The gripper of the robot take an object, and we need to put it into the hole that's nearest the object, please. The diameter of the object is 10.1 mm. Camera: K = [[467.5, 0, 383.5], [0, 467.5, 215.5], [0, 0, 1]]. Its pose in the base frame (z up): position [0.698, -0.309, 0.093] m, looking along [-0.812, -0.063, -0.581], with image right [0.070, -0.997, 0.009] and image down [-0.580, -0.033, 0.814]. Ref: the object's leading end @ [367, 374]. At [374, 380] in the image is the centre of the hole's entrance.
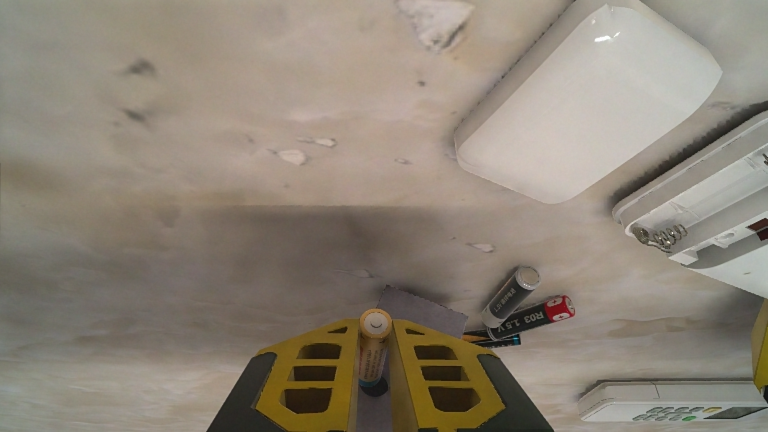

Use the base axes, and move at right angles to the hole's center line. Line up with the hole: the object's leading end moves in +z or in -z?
+z

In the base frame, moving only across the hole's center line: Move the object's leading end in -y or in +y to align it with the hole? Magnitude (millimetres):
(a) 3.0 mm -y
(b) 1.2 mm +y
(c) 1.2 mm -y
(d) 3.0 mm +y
a

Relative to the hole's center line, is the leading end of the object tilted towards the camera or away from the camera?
towards

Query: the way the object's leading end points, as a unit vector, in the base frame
[-1.00, 0.02, 0.06]

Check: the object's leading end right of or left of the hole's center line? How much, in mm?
left, 3.1 mm

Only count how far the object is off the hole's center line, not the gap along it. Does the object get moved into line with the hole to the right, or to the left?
right

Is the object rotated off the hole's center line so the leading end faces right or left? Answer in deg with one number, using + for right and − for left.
-1

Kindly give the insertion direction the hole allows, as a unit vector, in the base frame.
[-1.00, 0.00, 0.00]

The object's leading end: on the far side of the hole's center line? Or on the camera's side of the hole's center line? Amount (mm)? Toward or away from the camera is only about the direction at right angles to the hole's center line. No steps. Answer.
far side, 0.5 mm

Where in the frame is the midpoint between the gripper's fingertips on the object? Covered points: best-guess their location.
[374, 331]

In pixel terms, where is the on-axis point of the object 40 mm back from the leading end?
[375, 326]

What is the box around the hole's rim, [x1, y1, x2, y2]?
[358, 364, 390, 396]

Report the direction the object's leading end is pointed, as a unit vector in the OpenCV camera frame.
[-0.09, 0.63, 0.77]

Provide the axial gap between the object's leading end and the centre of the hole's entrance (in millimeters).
4.2 mm

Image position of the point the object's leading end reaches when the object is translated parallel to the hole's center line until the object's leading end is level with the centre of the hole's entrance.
[366, 377]

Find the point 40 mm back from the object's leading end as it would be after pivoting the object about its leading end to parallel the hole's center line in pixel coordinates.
[372, 334]

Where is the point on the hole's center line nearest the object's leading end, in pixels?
[375, 377]

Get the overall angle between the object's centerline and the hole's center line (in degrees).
4°
